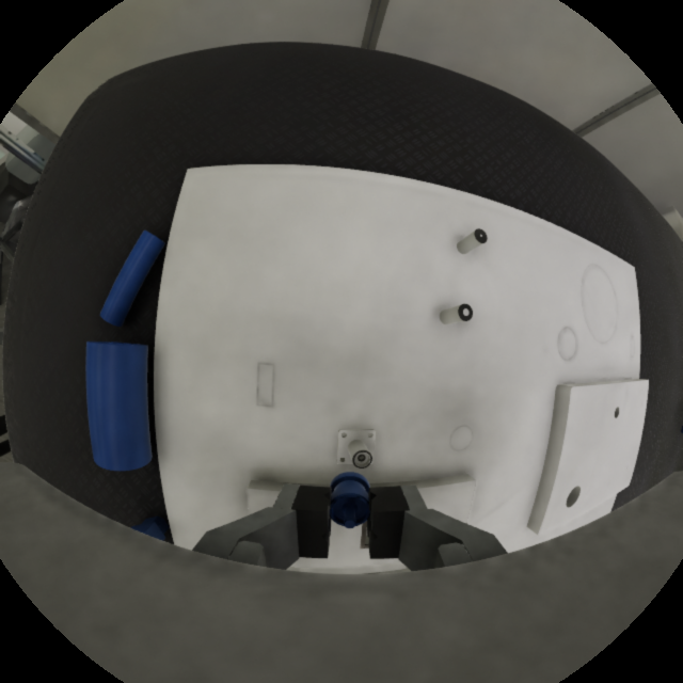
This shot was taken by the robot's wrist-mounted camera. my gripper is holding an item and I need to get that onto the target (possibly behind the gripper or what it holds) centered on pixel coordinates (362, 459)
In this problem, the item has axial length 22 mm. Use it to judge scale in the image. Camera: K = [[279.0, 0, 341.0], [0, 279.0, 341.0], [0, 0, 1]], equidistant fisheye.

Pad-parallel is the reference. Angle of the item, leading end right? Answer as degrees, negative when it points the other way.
0
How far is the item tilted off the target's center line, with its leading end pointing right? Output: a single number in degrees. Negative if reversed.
8
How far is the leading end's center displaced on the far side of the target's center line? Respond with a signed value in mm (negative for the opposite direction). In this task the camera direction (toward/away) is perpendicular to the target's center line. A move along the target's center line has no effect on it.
1.2
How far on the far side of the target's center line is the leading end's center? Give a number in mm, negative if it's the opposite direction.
1.2
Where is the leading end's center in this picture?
(349,488)
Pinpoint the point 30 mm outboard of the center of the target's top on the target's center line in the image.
(380,494)
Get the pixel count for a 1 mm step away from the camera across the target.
2.1
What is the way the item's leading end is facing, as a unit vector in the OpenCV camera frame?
[0.03, 0.02, 1.00]
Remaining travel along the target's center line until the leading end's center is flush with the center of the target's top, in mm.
17.2 mm
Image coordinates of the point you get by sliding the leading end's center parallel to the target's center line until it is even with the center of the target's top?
(343,469)
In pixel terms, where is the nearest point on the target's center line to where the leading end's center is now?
(371,477)
